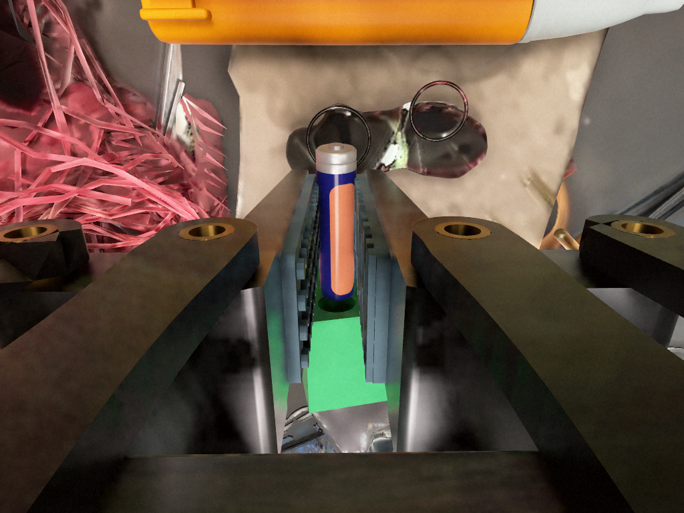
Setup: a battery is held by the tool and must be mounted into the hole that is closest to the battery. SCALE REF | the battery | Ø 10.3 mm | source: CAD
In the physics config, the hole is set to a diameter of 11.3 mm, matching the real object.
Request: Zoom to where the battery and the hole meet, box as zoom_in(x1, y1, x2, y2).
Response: zoom_in(230, 140, 420, 330)
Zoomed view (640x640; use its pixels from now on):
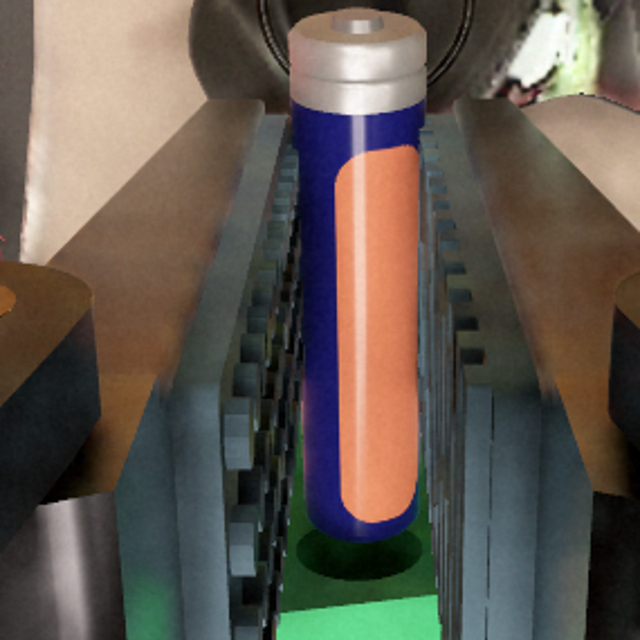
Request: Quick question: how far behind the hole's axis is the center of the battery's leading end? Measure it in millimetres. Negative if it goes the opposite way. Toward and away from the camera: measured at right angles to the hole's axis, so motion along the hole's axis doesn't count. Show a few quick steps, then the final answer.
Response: Leading end at (362, 512), hole at (359, 549)
Gap along the axis ≈ 2.4 mm
Pushed straight in, it lands at (362, 536)
Its miss has a component of 12.4 px away from the viewer
Scale that way ≈ 5.32 px/mm
Offset = 12.4 / 5.32 = 2.3 mm
Final answer: 2.3
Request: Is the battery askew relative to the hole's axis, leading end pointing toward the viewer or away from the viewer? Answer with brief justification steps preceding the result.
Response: If it were straight, the battery would be seen about 63° from end-on
It's seen about 55° from end-on
Its tail end leans 63 - 55 = 8° toward the viewer, so its leading end points away from the viewer
Final answer: away
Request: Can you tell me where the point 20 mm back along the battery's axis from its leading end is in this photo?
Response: (360, 311)
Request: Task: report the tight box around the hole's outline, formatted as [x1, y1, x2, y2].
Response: [295, 519, 422, 580]
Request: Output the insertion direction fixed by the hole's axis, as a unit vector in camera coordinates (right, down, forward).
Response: [0.01, 0.93, 0.37]
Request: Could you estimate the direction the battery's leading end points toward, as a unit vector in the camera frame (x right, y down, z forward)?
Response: [0.00, 0.87, 0.50]
